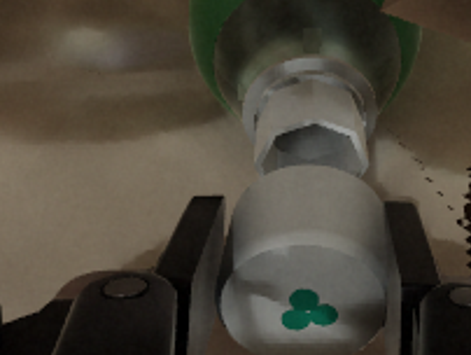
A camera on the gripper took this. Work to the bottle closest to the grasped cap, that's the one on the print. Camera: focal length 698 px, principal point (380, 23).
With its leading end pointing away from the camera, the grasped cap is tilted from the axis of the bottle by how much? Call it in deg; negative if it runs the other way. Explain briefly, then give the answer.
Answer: Leading end at (310, 229)
10 mm back along its center line: (306, 267)
If it were straight, that would be at (310, 269)
The difference has a component of 1.6 px nearer to the camera
At about 4.09 px/mm, that's 1.6 / 4.09 = 0.4 mm
Its back end leans asin(0.4 / 10) = 2° that way, so its leading end points further from the camera
Answer: 2
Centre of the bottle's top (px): (311, 165)
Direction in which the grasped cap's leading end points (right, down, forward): [-0.03, -0.42, 0.90]
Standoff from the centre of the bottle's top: 19.3 mm
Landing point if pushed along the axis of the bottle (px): (309, 164)
